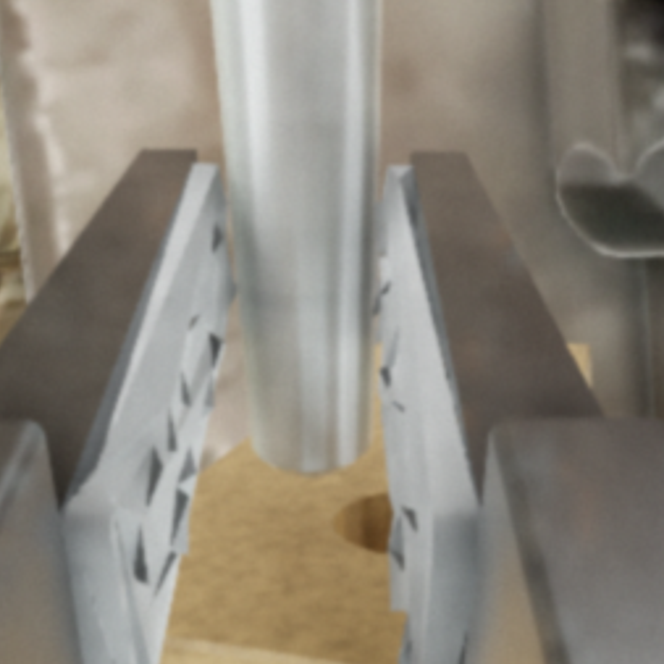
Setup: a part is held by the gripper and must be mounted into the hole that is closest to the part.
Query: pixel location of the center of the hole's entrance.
[411, 520]

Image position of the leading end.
[312, 450]

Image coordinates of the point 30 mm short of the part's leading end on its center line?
[301, 129]

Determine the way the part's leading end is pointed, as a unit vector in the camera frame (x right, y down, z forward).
[0.01, 0.95, 0.32]

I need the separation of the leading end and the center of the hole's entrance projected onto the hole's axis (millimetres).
9.1 mm

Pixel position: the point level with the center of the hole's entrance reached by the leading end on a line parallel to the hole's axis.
[315, 546]

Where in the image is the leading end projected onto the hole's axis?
[409, 430]

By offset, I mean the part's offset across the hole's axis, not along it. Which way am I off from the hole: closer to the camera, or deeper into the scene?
Closer to the camera.

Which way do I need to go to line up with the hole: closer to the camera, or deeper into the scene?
Deeper into the scene.

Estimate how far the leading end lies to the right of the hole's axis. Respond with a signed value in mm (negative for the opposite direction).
-9.2

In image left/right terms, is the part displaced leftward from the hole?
Yes

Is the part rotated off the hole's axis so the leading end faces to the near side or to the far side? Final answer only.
far side

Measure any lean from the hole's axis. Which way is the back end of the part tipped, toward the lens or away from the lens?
Toward the lens

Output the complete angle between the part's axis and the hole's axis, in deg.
14°
